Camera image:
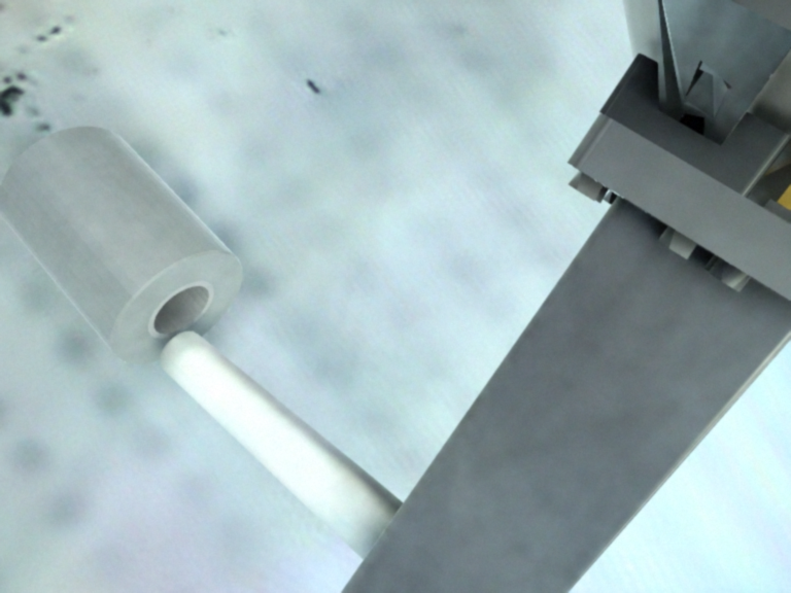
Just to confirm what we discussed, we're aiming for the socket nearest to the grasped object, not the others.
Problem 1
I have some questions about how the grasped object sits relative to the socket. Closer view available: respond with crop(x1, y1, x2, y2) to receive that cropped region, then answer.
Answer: crop(0, 200, 300, 500)
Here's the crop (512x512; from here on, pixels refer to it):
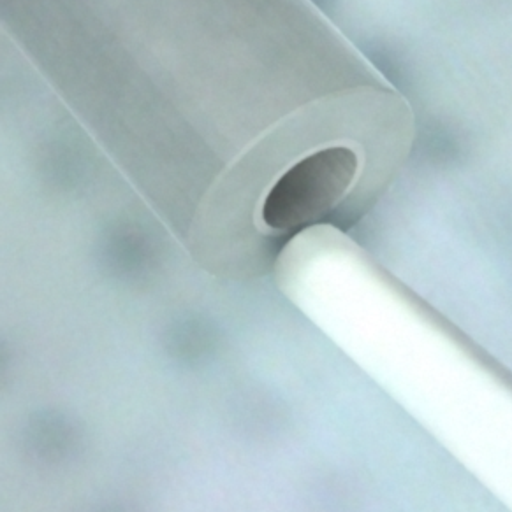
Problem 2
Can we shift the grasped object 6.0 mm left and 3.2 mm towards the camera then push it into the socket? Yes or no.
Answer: No. That move goes the wrong way. Tilt the grasped object's tail end 7.0° left, pivoting on its leading end. Shift the grasped object 6.0 mm right and 3.2 mm towards the camera. Then guide it straight in.
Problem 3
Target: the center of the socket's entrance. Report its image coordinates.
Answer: (311, 188)
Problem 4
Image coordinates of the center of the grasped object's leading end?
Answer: (299, 250)
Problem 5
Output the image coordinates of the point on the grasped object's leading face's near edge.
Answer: (286, 236)
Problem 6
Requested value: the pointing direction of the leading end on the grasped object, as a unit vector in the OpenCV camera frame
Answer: [-0.77, -0.58, 0.27]
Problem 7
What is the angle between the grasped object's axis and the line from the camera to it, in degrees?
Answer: 62.8°
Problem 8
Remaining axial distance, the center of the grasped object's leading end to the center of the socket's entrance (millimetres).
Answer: 4.1 mm
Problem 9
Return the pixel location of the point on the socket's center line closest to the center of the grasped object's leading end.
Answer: (331, 210)
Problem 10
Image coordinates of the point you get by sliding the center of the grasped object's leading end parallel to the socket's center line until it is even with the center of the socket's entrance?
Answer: (280, 228)
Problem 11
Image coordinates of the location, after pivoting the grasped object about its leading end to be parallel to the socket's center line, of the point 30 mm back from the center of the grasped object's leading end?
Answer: (452, 427)
